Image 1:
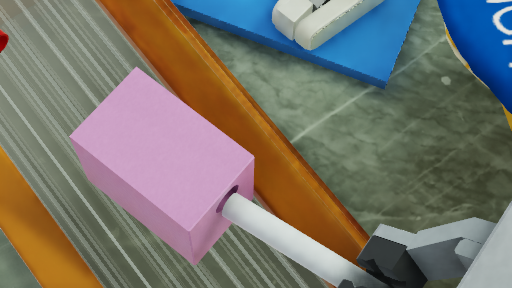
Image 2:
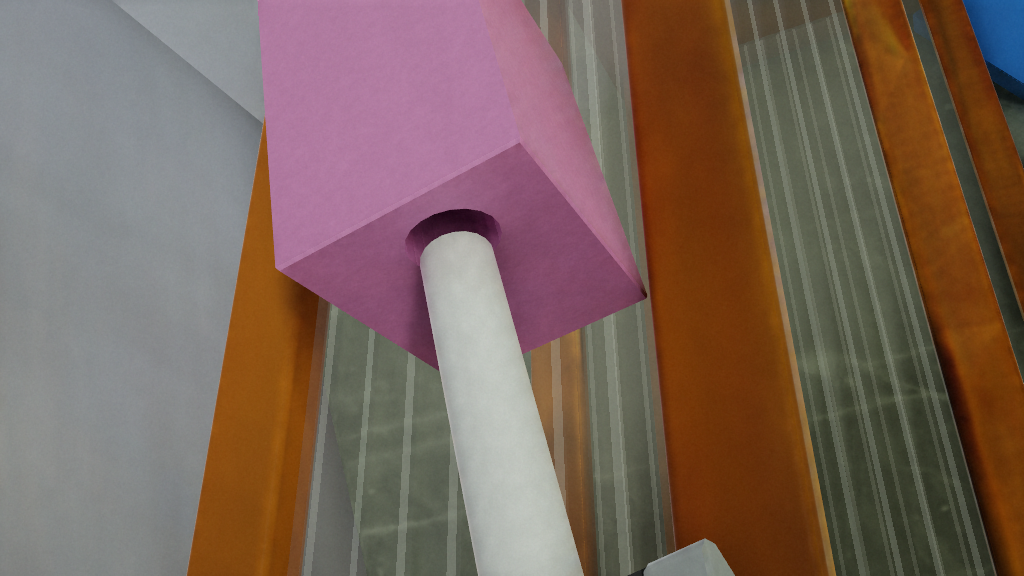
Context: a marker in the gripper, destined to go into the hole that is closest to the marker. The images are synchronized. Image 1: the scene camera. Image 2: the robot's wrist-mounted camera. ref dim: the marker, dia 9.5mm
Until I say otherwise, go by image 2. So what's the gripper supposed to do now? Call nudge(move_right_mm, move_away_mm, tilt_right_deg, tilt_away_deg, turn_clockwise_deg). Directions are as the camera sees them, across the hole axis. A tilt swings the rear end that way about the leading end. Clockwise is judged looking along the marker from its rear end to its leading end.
nudge(0.0, -1.6, -1, 9, 0)
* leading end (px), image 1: [229, 204]
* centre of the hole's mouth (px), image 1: [227, 198]
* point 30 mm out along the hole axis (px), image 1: [294, 251]
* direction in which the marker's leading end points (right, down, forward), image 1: [-0.81, -0.48, 0.33]
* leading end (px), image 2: [457, 259]
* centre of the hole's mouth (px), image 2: [453, 241]
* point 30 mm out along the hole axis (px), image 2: [501, 459]
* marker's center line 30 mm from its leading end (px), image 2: [503, 459]
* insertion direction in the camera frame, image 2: [-0.21, -0.81, 0.54]
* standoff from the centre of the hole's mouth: 1.7 mm
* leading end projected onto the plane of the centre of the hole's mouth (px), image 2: [454, 248]
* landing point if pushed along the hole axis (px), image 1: [226, 201]
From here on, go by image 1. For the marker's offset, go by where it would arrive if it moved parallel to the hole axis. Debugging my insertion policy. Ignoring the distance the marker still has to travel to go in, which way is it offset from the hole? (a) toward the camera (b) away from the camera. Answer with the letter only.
b
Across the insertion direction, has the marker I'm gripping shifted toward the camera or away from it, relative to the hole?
It has shifted away from the camera.
